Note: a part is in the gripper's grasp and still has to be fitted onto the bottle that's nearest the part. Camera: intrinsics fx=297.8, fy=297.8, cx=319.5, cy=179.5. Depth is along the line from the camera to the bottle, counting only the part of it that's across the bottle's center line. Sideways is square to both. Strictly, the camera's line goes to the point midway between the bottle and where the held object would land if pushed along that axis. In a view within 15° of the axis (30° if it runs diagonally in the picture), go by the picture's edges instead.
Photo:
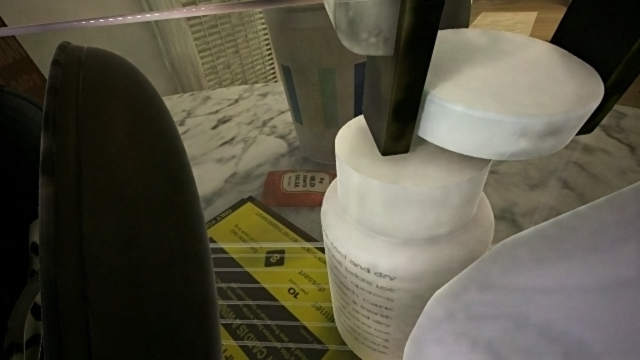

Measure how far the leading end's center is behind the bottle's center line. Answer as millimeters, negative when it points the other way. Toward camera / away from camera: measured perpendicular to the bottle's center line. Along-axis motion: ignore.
+14

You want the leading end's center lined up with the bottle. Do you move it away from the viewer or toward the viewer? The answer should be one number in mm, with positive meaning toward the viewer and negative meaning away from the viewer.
+14

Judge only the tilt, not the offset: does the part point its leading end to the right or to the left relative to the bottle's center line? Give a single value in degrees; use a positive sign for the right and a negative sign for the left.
-7

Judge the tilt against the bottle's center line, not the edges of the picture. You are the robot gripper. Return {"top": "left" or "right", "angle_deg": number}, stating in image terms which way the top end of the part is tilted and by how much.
{"top": "right", "angle_deg": 7}

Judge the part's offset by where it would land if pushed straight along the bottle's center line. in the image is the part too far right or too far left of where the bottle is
too far right

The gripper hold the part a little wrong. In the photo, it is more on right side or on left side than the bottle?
Right side

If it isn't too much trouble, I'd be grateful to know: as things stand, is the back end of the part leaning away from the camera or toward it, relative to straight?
Toward
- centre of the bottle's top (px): (409,138)
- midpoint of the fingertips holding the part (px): (467,129)
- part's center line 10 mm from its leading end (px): (489,68)
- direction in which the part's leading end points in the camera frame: [0.02, 0.69, 0.73]
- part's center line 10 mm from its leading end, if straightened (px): (484,66)
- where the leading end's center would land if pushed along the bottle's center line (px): (471,120)
